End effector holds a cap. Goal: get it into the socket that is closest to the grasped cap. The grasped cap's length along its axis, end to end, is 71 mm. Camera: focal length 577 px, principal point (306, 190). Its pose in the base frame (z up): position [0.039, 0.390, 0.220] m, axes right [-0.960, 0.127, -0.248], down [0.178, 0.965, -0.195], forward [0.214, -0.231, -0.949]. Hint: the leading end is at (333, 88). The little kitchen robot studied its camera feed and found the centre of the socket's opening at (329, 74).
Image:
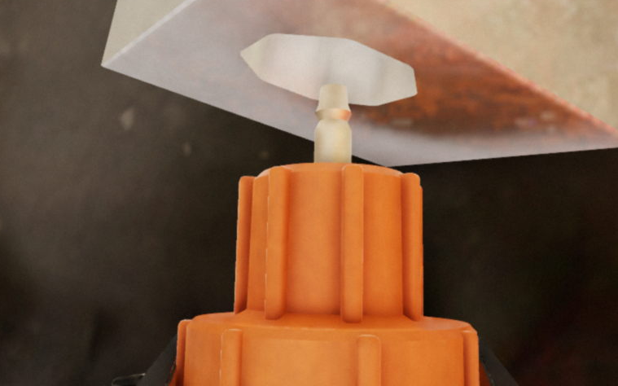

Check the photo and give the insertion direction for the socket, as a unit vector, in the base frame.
[-0.32, -0.95, 0.00]
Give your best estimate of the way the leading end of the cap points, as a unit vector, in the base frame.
[-0.16, -0.99, 0.04]
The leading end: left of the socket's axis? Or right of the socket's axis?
right
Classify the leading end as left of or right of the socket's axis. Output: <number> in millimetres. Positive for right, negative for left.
1.5
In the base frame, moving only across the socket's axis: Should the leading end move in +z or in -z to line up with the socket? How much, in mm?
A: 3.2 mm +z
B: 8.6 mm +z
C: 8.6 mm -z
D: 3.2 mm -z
D
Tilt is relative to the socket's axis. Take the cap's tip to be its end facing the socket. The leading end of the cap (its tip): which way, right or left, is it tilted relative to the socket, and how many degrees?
Left, 9°
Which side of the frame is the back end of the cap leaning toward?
Right
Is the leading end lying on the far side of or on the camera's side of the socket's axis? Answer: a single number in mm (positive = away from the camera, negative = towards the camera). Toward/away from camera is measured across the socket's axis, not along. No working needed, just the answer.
-3.7
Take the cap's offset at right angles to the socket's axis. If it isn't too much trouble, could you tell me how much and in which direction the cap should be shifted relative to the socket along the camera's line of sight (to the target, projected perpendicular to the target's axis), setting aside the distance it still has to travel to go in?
3.7 mm away from the camera
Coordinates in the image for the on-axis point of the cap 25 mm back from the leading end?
(332, 196)
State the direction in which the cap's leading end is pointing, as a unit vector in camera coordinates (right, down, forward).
[0.02, -0.99, 0.15]
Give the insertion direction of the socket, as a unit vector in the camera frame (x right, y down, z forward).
[0.18, -0.97, 0.15]
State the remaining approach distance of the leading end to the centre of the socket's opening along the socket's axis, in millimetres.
4.5 mm
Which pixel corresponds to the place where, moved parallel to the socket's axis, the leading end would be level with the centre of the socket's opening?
(337, 69)
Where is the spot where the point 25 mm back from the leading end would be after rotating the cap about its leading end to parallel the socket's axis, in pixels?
(313, 194)
